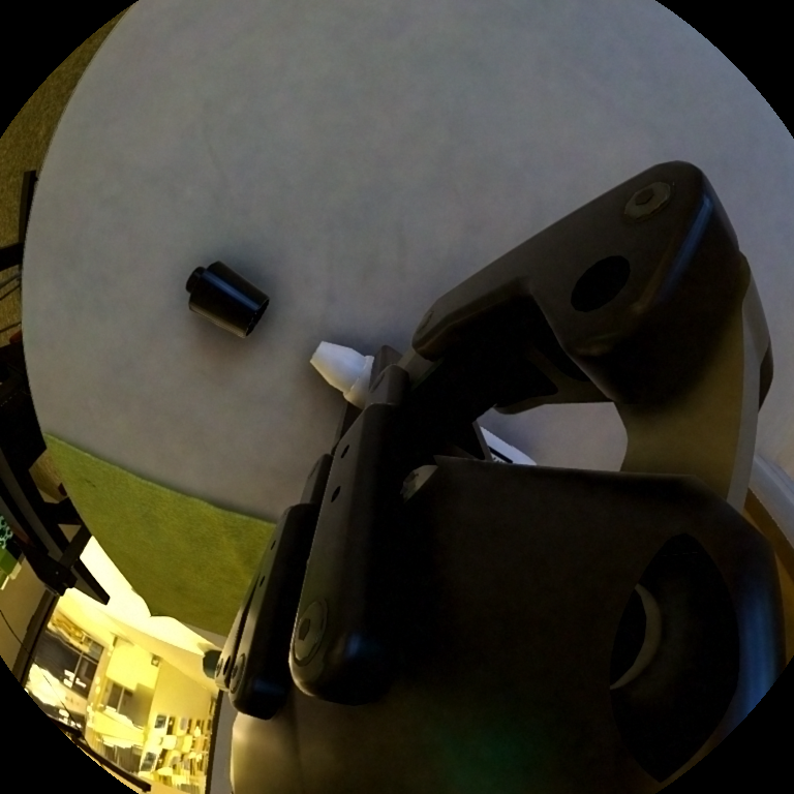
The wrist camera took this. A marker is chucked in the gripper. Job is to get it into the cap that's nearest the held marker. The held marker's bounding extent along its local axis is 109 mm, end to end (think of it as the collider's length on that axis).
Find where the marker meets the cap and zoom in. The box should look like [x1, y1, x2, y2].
[170, 230, 370, 430]
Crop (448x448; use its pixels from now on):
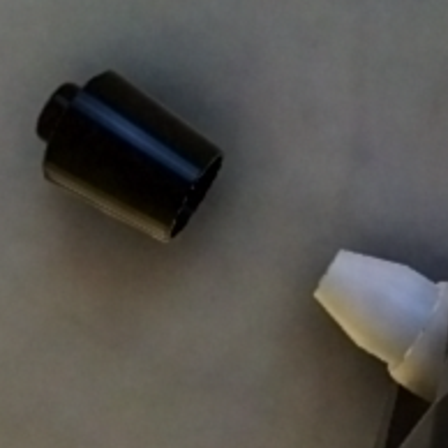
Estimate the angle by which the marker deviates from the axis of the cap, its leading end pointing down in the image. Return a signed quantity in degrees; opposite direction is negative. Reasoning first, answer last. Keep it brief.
Leading end at (327, 271)
10 mm back along its center line: (381, 305)
If it were straight, that would be at (381, 305)
The difference has a component of 0.2 px up in the image
At about 6.44 px/mm, that's 0.2 / 6.44 = 0.0 mm
Its back end leans asin(0.0 / 10) = 0° that way
Answer: 0
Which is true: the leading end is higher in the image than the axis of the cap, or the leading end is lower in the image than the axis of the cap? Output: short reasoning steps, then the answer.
Leading end at (327, 271), cap at (196, 196)
Gap along the axis ≈ 23.4 mm
Pushed straight in, it lands at (199, 193)
Its miss has a component of 4.7 px up in the image
Scale that way ≈ 6.66 px/mm
Offset = 4.7 / 6.66 = 0.7 mm
Answer: higher
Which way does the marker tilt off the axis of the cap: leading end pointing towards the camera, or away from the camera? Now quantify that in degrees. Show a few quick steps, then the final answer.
If it were straight, the marker would be seen about 93° from end-on
It's seen about 93° from end-on
Its back end leans 93 - 93 = 0°
Answer: 0°
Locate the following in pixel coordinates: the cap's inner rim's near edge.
(189, 193)
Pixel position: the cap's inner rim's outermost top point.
(222, 155)
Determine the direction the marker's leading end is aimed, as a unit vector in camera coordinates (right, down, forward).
[-0.81, -0.49, -0.33]
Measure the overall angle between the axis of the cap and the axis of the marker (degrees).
1
